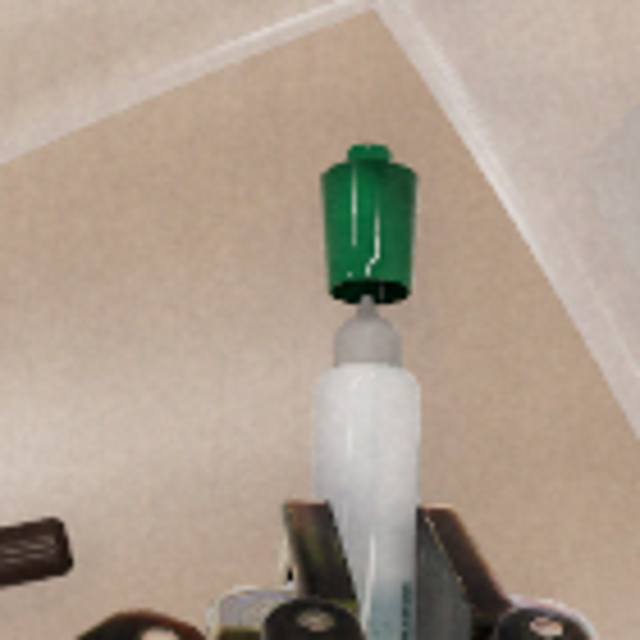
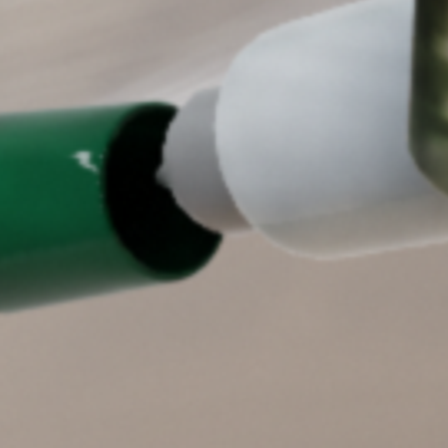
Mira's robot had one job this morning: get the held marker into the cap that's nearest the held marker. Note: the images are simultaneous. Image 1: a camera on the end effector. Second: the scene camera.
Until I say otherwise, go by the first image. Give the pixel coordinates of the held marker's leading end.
(367, 295)

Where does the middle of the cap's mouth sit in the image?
(369, 292)

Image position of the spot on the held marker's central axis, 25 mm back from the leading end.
(366, 435)

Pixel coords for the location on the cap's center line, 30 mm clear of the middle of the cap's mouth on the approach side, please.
(368, 462)

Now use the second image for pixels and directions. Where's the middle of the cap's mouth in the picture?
(167, 191)

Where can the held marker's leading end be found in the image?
(160, 177)

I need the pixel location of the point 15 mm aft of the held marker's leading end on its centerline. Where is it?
(292, 146)

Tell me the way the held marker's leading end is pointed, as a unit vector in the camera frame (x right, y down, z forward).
[-0.75, 0.10, 0.65]

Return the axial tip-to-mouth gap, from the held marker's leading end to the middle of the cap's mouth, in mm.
1.3

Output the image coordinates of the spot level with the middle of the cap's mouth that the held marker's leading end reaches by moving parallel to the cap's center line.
(148, 178)

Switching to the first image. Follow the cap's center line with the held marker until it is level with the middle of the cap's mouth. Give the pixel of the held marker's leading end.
(367, 288)

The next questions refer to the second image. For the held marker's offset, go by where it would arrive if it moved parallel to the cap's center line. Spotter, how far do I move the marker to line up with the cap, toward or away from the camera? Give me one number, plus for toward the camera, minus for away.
-1.9 mm

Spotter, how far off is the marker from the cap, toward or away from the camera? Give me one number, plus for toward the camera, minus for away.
+1.9 mm

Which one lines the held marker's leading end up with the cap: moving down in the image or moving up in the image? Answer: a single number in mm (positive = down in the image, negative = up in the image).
1.2

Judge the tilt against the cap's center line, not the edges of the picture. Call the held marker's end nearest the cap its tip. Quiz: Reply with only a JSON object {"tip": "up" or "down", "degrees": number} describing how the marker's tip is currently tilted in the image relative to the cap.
{"tip": "down", "degrees": 3.3}

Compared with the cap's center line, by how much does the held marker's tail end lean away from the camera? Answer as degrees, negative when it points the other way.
-2.7

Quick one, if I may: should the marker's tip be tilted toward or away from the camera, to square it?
Toward

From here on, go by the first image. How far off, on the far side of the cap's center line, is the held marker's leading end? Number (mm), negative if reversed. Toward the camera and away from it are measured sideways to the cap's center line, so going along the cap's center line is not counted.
-2.2

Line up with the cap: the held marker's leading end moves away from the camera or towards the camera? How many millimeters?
2.2 mm away
